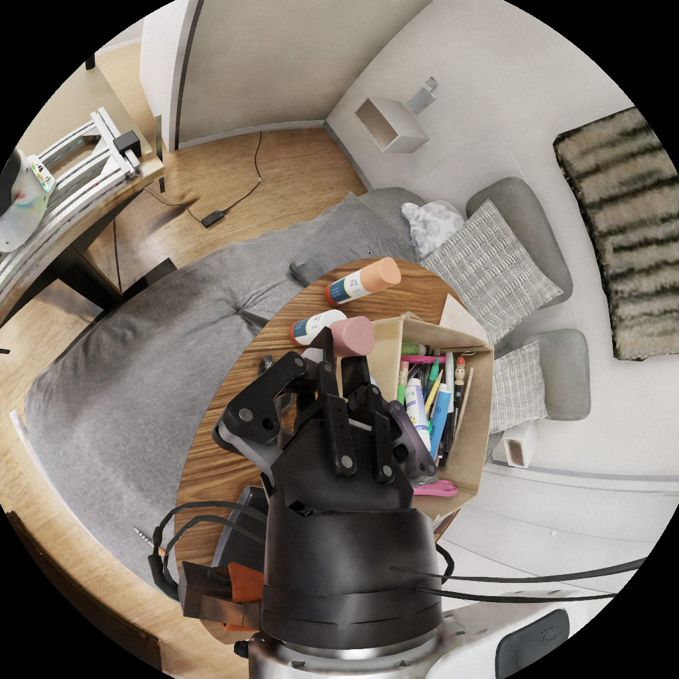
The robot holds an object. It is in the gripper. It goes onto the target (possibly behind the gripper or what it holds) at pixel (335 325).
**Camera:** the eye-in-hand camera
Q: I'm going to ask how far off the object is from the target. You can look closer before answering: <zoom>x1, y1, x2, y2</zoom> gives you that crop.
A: <zoom>250, 300, 360, 410</zoom>
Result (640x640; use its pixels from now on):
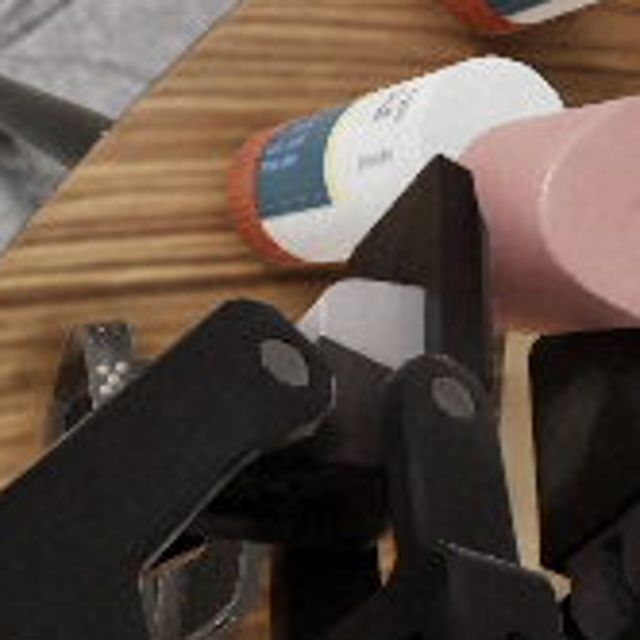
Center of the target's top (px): (499, 147)
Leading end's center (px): (532, 226)
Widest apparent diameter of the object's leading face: 216 px
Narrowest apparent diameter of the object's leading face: 182 px
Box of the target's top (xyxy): [418, 56, 575, 237]
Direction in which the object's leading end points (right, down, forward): [-0.52, 0.08, 0.85]
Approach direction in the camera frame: [-0.53, 0.07, 0.85]
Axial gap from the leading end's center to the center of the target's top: 25.0 mm
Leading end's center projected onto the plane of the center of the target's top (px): (438, 239)
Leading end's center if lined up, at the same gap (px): (596, 124)

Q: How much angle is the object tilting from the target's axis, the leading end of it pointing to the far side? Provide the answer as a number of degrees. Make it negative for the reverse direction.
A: 0

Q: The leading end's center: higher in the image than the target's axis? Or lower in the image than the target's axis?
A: Lower

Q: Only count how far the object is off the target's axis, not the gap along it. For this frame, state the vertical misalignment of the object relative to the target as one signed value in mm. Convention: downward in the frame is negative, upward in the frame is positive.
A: -11.5 mm

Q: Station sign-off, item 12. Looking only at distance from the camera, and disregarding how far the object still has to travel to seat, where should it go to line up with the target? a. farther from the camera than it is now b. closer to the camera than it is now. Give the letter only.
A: a

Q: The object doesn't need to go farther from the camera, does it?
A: Yes, it does.
